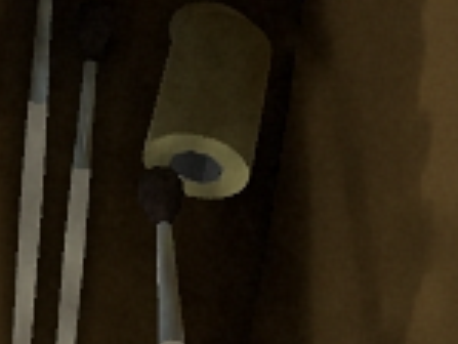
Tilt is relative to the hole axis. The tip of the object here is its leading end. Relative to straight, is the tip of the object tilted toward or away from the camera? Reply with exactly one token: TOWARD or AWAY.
AWAY

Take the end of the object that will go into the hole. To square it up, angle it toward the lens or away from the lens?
Toward the lens

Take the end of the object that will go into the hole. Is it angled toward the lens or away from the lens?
Away from the lens

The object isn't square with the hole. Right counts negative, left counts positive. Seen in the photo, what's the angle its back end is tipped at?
-12°

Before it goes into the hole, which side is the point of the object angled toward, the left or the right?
It's angled toward the left.

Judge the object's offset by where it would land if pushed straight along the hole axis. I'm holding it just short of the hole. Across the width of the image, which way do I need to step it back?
To the right.

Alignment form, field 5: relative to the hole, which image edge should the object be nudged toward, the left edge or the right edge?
Right edge

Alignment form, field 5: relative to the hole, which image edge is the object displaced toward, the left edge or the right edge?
Left edge
